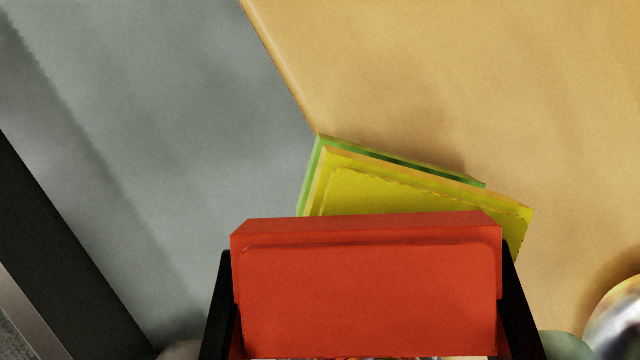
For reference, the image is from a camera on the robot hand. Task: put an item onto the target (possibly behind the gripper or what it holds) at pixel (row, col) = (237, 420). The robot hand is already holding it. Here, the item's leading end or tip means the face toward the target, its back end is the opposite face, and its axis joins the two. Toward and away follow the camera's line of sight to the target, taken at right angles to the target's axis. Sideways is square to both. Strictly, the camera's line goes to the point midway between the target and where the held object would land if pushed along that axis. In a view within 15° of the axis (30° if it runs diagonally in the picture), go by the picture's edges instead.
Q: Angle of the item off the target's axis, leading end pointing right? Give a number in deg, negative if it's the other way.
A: 5

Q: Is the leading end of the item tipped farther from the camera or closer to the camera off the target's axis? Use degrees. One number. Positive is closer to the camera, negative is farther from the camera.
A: -6

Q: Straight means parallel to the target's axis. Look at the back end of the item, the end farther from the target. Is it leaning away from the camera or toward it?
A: Toward it

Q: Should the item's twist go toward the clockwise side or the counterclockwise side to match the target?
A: clockwise

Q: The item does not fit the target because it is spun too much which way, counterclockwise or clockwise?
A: counterclockwise
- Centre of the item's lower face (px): (364,270)
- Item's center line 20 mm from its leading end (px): (365,296)
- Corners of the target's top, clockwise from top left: (334,164), (532,219), (500,305), (307,255)
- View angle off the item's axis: 18°
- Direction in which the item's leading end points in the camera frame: [0.08, -0.13, 0.99]
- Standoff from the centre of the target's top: 5.7 mm
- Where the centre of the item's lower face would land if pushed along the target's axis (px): (361,263)
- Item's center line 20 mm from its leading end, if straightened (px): (376,301)
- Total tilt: 8°
